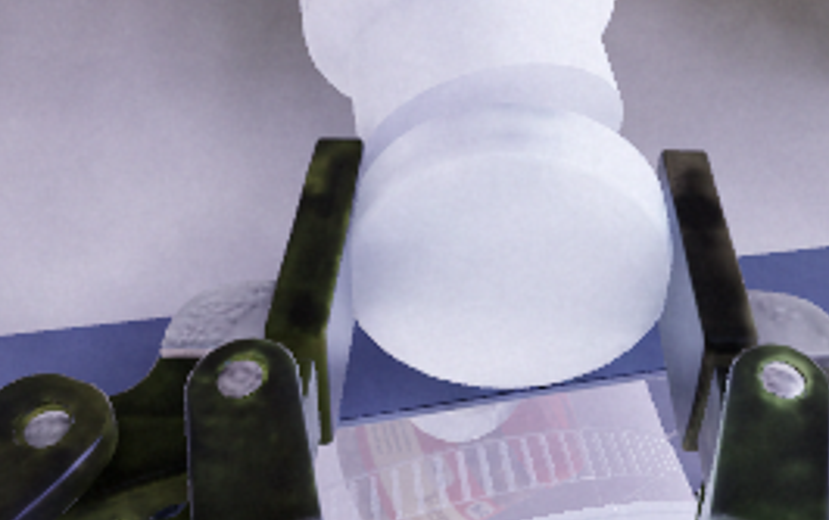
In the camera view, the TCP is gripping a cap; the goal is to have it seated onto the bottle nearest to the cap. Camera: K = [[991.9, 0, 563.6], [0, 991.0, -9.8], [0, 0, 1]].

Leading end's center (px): x=510, y=225
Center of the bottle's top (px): x=496, y=144
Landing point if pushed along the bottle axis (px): x=494, y=159

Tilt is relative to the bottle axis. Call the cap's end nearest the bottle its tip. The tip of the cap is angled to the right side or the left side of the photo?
It is angled to the right side.

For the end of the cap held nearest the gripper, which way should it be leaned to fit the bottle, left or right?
right

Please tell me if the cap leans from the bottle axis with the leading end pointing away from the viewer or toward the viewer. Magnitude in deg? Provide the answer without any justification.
Away, 20°

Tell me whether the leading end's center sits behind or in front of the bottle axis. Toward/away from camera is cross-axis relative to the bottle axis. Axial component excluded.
Behind

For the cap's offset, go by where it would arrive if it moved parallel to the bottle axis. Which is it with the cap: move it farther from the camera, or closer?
Move it closer to the camera, 4.6 mm.

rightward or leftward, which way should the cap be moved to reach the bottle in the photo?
rightward

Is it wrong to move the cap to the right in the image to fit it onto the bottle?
No
